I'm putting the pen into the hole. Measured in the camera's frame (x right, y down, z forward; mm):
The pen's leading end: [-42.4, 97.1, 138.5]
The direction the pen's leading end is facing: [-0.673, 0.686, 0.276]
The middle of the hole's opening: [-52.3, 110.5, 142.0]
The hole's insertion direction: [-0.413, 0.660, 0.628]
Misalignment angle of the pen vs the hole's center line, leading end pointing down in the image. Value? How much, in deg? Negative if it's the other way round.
16
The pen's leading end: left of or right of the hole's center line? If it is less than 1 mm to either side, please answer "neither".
Right
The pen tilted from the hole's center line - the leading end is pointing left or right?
Left
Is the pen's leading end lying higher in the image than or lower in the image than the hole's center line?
Higher
